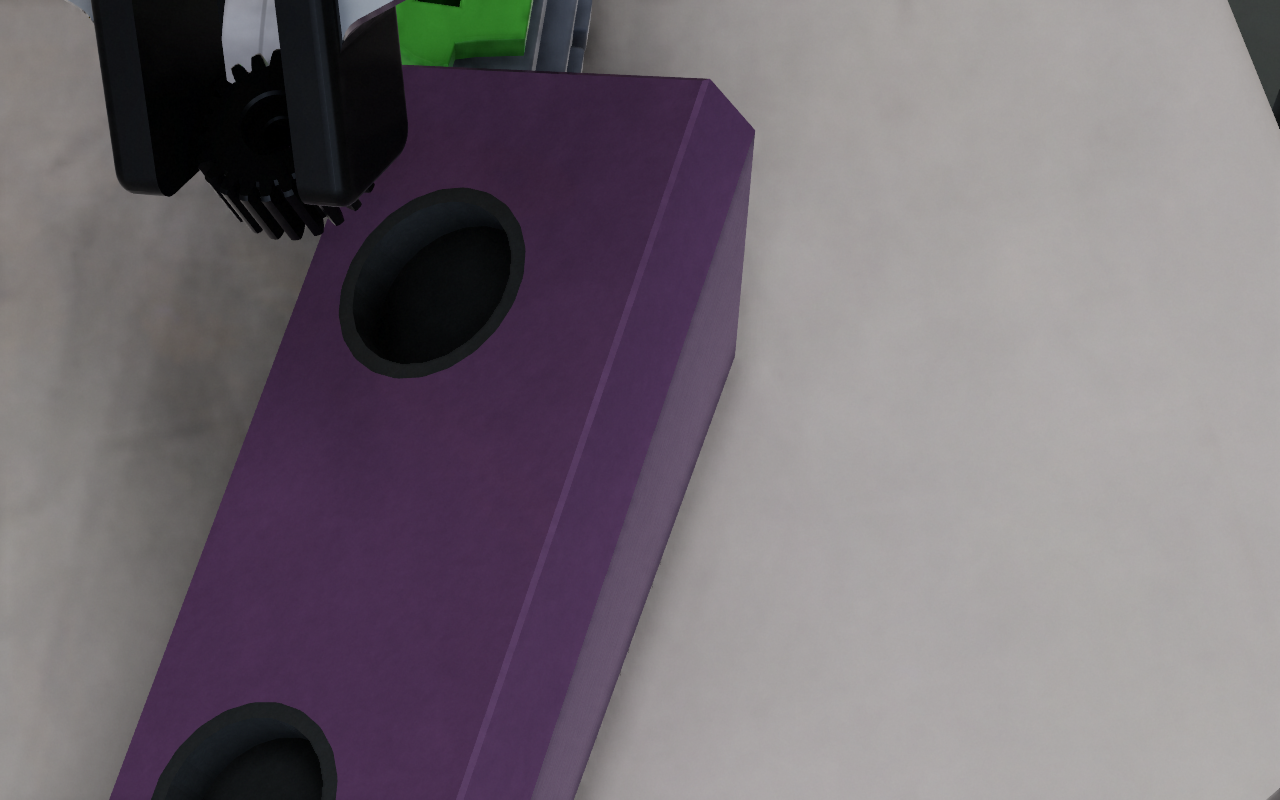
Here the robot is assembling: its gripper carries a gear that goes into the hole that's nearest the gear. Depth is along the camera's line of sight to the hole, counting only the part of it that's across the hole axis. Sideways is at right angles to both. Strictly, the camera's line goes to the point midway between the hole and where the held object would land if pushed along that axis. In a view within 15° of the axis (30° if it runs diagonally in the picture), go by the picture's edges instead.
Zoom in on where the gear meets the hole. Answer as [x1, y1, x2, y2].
[110, 0, 630, 520]
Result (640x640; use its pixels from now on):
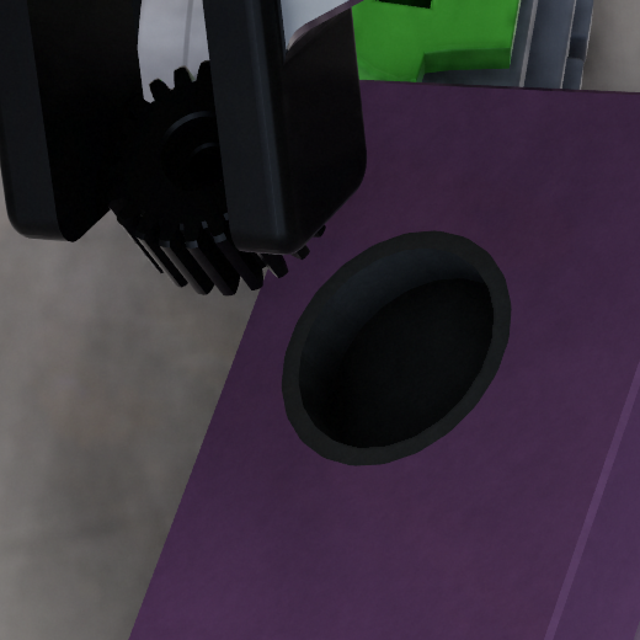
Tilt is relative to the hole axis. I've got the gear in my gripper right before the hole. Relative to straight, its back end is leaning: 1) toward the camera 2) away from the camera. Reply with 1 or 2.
1
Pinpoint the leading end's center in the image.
x=238, y=204
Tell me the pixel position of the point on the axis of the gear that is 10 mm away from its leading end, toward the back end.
x=204, y=159
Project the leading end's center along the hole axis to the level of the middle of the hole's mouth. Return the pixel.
x=395, y=348
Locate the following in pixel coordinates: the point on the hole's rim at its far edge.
x=335, y=292
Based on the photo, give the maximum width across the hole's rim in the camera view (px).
224 px
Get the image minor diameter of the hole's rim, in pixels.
164 px
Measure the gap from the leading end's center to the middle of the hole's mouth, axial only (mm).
32.6 mm
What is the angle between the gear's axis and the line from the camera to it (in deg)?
35 degrees
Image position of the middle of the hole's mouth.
x=395, y=347
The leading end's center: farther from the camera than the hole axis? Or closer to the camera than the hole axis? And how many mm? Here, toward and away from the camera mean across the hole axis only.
closer, 0.2 mm
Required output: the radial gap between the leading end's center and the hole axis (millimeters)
0.2 mm
